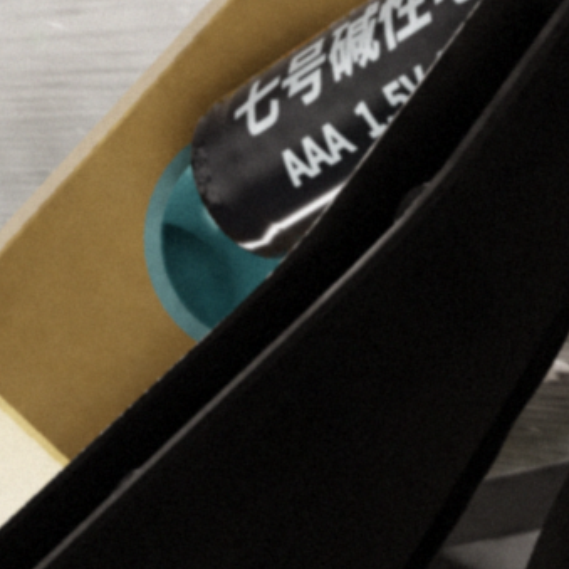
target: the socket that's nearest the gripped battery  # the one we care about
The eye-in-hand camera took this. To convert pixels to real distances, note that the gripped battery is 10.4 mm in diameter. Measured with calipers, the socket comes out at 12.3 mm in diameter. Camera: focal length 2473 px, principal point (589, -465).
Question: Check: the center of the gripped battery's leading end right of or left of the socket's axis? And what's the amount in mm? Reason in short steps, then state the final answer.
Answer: Leading end at (250, 182), socket at (259, 238)
Gap along the axis ≈ 3.1 mm
Pushed straight in, it lands at (236, 192)
Its miss has a component of 25.9 px left
Scale that way ≈ 15.84 px/mm
Offset = 25.9 / 15.84 = 1.6 mm
=> Left, 1.6 mm

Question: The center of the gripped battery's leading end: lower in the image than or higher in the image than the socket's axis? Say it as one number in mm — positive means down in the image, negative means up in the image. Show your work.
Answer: Leading end at (250, 182), socket at (259, 238)
Gap along the axis ≈ 3.1 mm
Pushed straight in, it lands at (236, 192)
Its miss has a component of 43.5 px up in the image
Scale that way ≈ 16.6 px/mm
Offset = 43.5 / 16.6 = 2.6 mm
=> -2.6

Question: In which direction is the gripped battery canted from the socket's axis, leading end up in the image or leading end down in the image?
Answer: Down
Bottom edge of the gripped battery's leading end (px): (260, 264)
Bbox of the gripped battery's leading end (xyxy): [183, 102, 315, 264]
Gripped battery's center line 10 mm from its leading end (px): (361, 111)
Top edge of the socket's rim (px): (265, 137)
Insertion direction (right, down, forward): [-0.40, 0.42, 0.82]
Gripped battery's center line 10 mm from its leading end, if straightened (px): (300, 145)
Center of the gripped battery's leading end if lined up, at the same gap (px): (274, 228)
